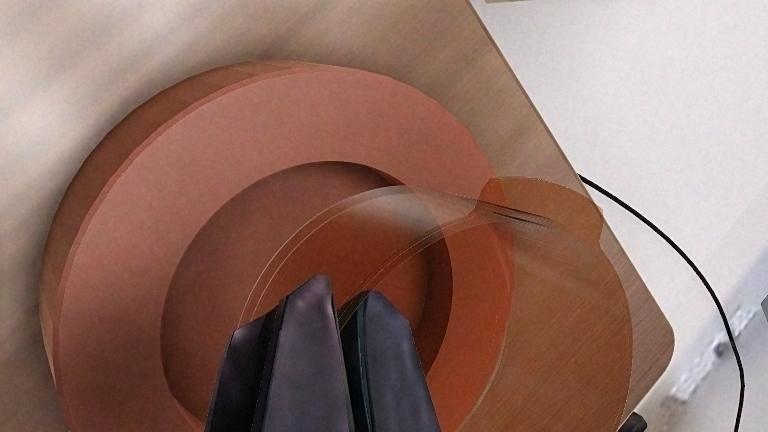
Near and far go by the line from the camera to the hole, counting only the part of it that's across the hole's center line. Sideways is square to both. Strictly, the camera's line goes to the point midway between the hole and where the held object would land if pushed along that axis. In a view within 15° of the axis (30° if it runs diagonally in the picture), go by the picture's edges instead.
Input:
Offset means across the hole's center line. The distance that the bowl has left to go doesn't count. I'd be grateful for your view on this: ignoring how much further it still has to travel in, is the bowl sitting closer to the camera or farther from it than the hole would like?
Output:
farther
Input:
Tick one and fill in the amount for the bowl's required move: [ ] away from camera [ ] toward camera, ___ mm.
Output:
Toward camera, 5.4 mm
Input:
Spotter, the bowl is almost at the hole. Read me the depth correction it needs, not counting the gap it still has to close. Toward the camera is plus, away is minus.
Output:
+5.4 mm
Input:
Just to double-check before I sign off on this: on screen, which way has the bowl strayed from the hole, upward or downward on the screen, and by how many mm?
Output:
Upward, 5.1 mm
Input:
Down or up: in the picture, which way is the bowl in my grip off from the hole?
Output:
up
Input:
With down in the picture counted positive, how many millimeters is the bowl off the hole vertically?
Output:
-5.1 mm
